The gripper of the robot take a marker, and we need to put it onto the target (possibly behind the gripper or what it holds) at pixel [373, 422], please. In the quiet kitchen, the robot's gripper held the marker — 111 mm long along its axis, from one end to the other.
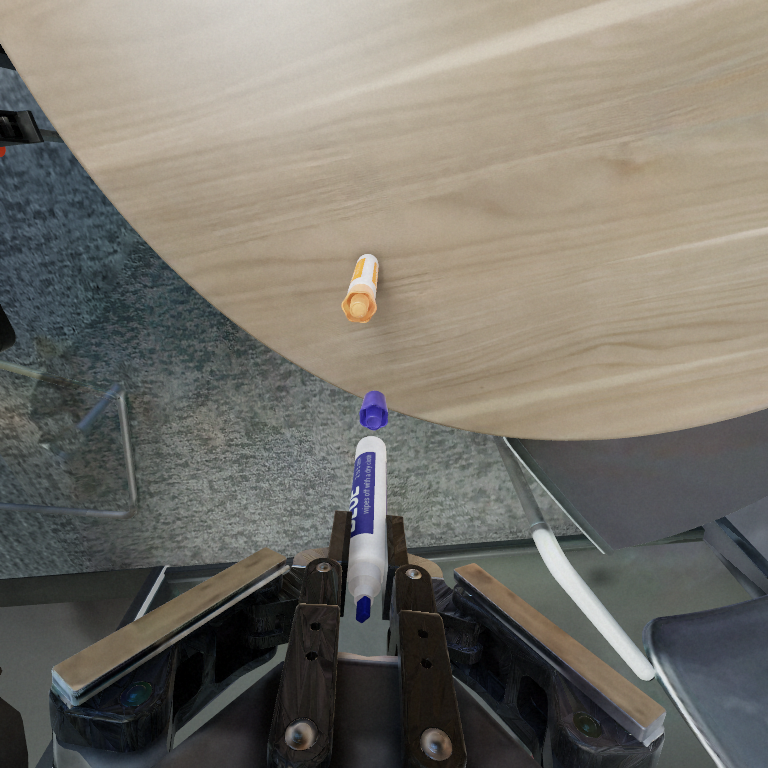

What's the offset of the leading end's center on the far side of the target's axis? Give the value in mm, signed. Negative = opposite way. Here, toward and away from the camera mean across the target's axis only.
2

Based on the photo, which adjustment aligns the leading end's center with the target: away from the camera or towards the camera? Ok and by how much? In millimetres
towards, 2 mm

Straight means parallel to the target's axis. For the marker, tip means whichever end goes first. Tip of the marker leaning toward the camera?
No

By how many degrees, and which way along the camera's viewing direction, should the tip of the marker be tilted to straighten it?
5° toward the camera

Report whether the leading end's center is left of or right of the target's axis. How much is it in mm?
0 mm

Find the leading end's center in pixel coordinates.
(371, 448)

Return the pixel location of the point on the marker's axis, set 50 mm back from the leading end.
(368, 503)

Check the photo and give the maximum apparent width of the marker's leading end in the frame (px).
29 px

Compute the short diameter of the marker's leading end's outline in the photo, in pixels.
25 px

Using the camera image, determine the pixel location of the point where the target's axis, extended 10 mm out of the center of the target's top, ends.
(372, 431)

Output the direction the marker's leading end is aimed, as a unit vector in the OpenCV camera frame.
[0.00, -0.37, 0.93]

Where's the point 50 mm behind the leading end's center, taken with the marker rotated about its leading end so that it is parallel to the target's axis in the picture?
(367, 511)

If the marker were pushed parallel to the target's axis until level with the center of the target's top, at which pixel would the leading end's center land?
(372, 425)
